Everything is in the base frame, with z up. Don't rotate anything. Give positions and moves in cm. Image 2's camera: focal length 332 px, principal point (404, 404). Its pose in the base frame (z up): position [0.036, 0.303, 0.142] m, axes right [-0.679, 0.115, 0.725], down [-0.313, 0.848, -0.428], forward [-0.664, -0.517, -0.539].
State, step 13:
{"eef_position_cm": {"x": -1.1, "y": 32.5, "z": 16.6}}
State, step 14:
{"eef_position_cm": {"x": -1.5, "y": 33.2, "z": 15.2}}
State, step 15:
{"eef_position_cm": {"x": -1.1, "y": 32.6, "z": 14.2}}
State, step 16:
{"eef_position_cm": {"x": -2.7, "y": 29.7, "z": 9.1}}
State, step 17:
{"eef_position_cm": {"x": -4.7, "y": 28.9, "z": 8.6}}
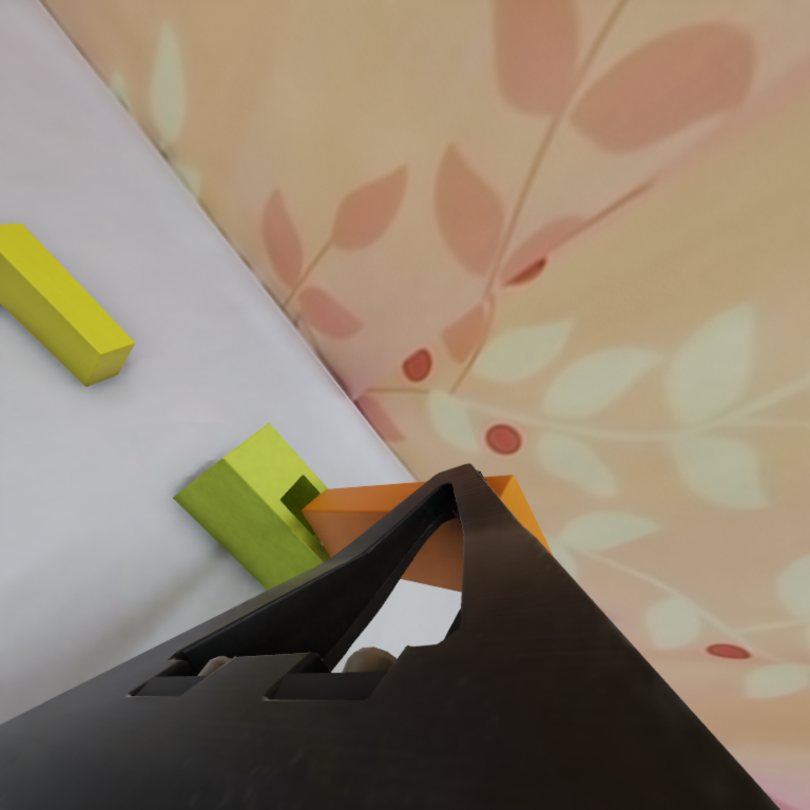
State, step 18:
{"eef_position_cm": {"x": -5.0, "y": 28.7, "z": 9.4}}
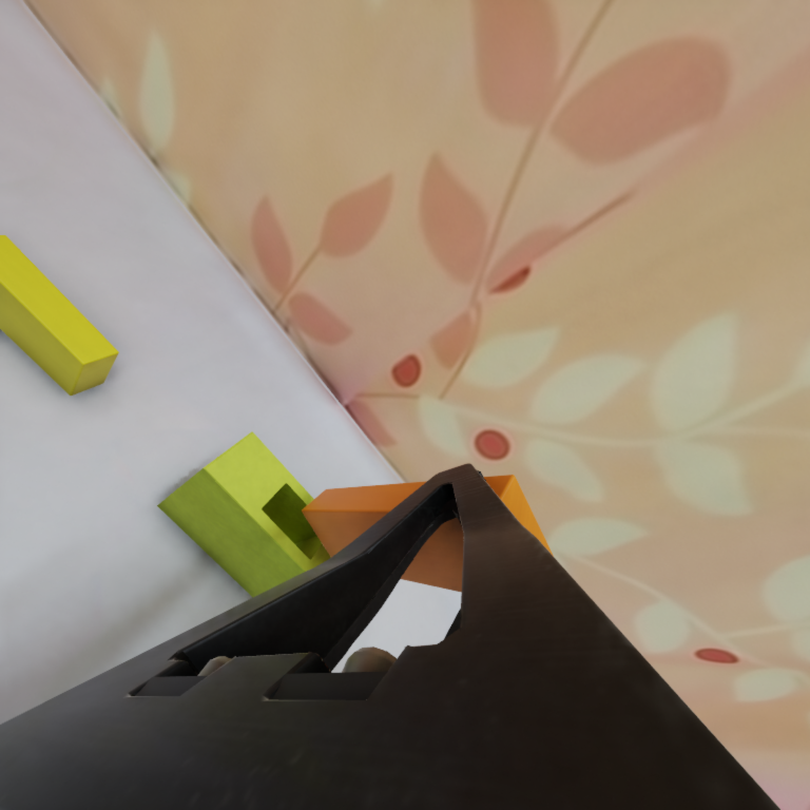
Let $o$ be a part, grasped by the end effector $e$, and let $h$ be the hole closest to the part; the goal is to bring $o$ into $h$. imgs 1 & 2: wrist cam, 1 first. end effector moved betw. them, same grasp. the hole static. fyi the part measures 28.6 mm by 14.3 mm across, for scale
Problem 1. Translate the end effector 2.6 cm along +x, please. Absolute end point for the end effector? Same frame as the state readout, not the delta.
{"x": -2.4, "y": 28.7, "z": 9.4}
